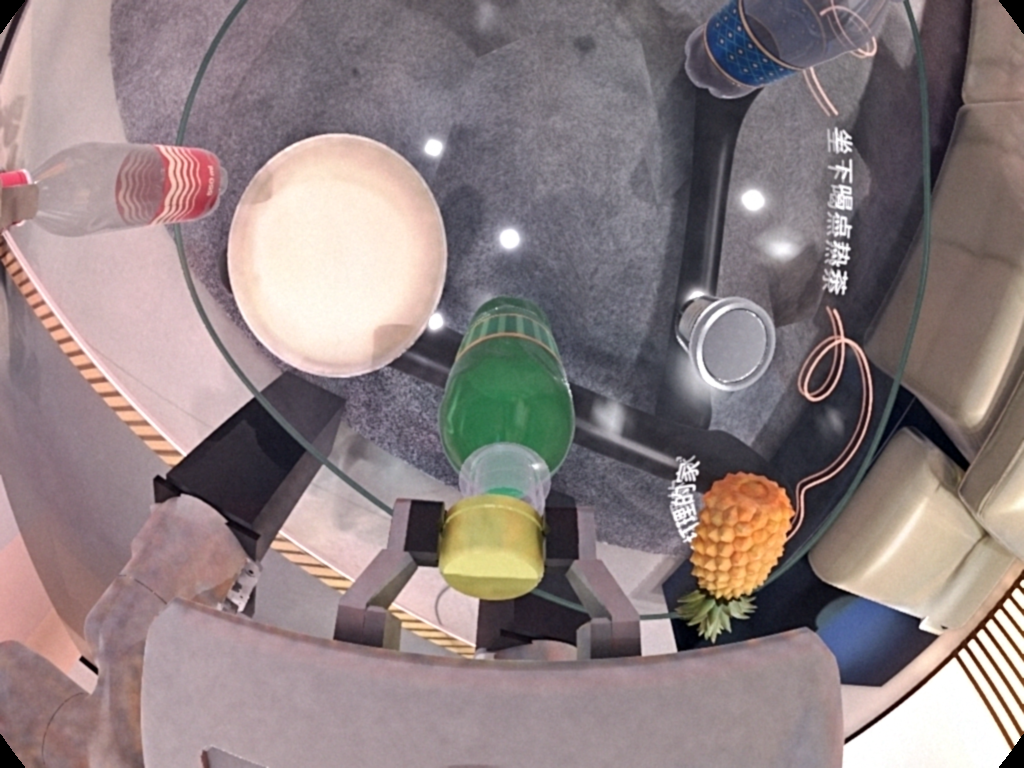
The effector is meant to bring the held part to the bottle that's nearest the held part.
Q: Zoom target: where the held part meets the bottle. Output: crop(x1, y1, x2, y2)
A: crop(430, 450, 600, 620)
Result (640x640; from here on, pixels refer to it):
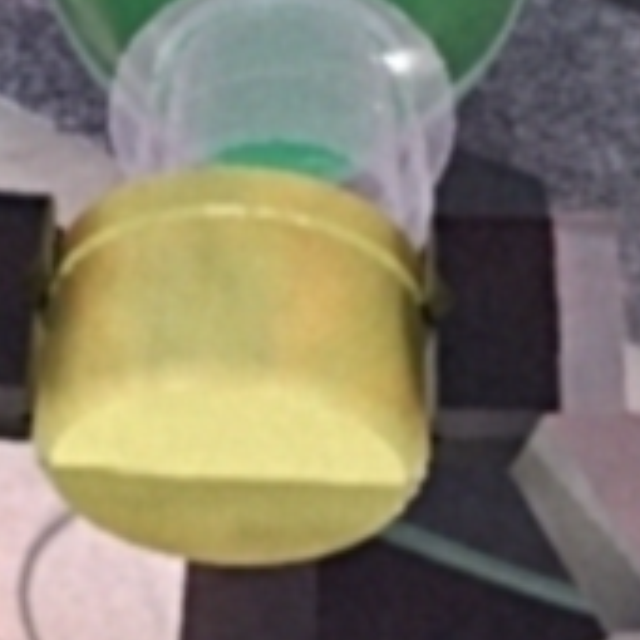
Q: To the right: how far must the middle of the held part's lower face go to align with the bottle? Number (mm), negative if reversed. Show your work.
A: Leading end at (239, 287), bottle at (278, 240)
Gap along the axis ≈ 6.2 mm
Pushed straight on, it lands at (241, 241)
Its miss has a component of 36.1 px to the left
Scale that way ≈ 11.57 px/mm
Offset = 36.1 / 11.57 = 3.1 mm
Final answer: 3.1
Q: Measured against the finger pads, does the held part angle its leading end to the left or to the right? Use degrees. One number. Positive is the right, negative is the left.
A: 0
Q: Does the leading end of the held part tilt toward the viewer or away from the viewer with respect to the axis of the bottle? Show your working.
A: Leading end at (239, 287)
10 mm back along its center line: (233, 386)
If it were straight, that would be at (234, 370)
The difference has a component of 17.6 px away from the viewer
At about 8.79 px/mm, that's 17.6 / 8.79 = 2.0 mm
Its rear end leans asin(2.0 / 10) = 12° that way, so its leading end points toward the viewer
Final answer: toward
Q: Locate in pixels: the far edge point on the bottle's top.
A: (272, 346)
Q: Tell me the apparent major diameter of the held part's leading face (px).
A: 371 px
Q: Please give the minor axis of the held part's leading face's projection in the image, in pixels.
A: 220 px
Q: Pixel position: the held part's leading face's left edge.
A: (54, 276)
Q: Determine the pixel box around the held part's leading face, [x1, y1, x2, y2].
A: [55, 167, 425, 388]
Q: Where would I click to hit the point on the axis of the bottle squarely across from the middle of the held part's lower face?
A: (276, 286)
